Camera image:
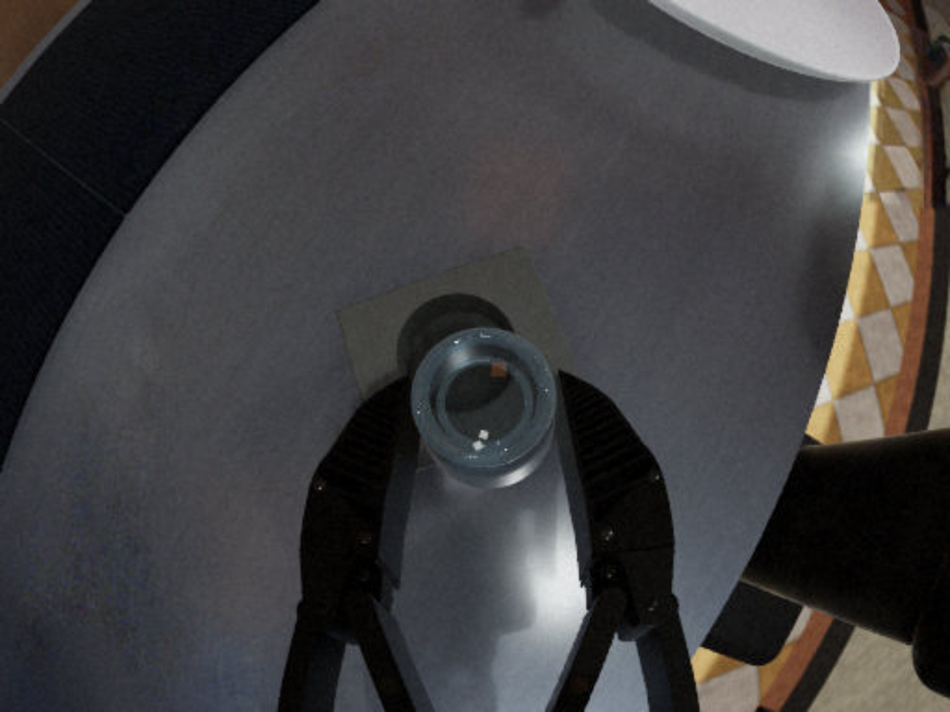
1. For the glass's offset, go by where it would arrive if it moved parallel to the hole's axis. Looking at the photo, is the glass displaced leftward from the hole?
No

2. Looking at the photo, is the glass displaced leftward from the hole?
No

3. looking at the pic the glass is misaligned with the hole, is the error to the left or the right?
to the right

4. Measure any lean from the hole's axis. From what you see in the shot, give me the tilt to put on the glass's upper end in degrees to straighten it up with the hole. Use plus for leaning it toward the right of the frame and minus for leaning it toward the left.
2°

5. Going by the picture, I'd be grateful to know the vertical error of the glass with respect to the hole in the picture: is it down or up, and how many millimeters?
Down, 30.9 mm

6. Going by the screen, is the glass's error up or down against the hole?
The error is down on the screen.

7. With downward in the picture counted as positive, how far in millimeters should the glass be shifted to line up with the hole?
-30.9 mm

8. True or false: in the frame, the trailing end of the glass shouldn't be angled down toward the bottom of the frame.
False

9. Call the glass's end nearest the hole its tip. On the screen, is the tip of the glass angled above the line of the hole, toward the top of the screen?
No

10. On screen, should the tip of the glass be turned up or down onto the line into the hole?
up
